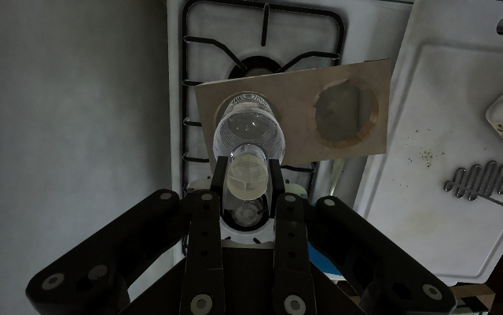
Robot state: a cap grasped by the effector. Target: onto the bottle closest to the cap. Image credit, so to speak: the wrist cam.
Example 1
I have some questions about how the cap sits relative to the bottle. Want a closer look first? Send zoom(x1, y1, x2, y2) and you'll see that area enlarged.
zoom(190, 120, 290, 220)
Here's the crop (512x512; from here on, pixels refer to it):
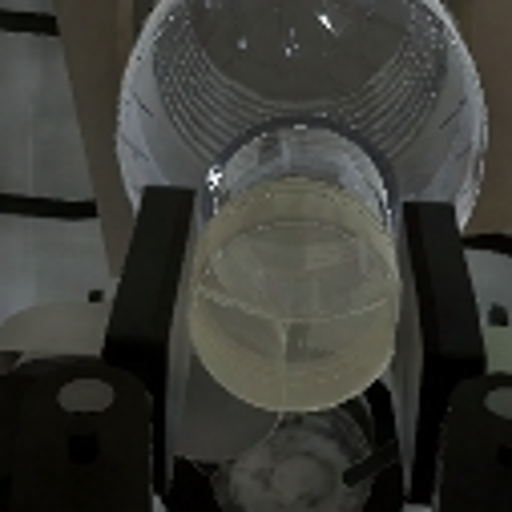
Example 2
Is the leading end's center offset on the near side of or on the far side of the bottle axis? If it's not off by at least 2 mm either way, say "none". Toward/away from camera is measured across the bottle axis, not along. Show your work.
Leading end at [295, 277], bottle at [301, 239]
Gap along the axis ≈ 3.8 mm
Pushed straight on, it lands at [295, 265]
Its miss has a component of 26.1 px to the far side
Scale that way ≈ 6.85 px/mm
Offset = 26.1 / 6.85 = 3.8 mm
Answer: far side
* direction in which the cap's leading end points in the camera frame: [-0.02, -0.32, 0.95]
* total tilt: 1°
